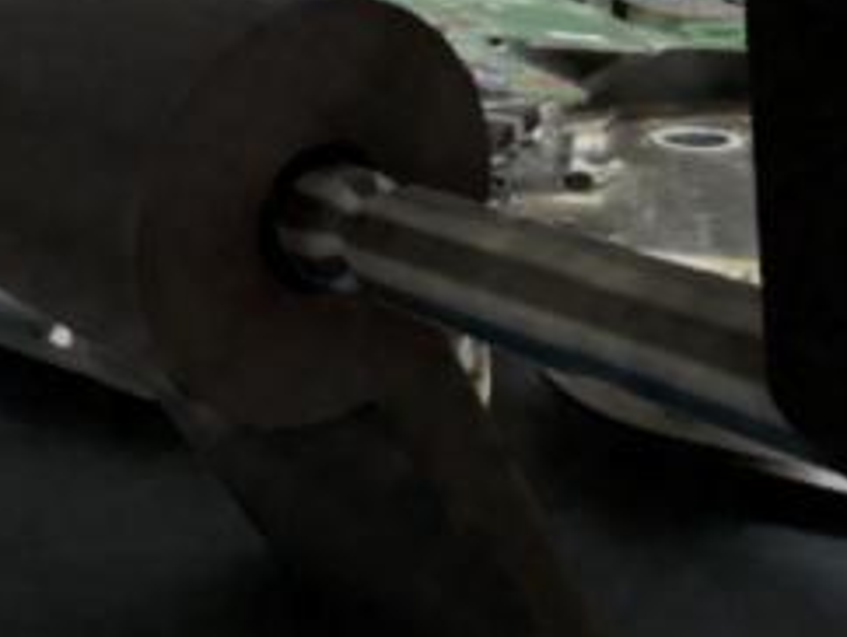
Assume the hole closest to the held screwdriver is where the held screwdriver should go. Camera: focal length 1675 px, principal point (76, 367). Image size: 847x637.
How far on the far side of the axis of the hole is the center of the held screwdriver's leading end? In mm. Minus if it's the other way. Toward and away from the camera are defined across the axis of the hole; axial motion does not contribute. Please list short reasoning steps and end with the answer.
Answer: Leading end at (319, 218), hole at (323, 219)
Gap along the axis ≈ 0.4 mm
Pushed straight in, it lands at (315, 217)
Its miss has a component of 8.2 px nearer to the camera
Scale that way ≈ 11.4 px/mm
Offset = 8.2 / 11.4 = 0.7 mm
Answer: -0.7

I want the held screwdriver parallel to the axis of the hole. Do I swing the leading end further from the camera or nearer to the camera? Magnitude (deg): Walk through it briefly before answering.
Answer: Leading end at (319, 218)
30 mm back along its center line: (641, 324)
If it were straight, that would be at (670, 352)
The difference has a component of 35.5 px nearer to the camera
At about 12.47 px/mm, that's 35.5 / 12.47 = 2.8 mm
Its rear end leans asin(2.8 / 30) = 5° that way, so its leading end points further from the camera
Answer: Nearer, 5°

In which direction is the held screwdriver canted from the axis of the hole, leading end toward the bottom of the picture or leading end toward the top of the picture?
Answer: Down
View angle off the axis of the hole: 41°
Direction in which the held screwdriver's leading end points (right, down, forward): [-0.42, -0.26, 0.87]
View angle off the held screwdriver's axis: 35°
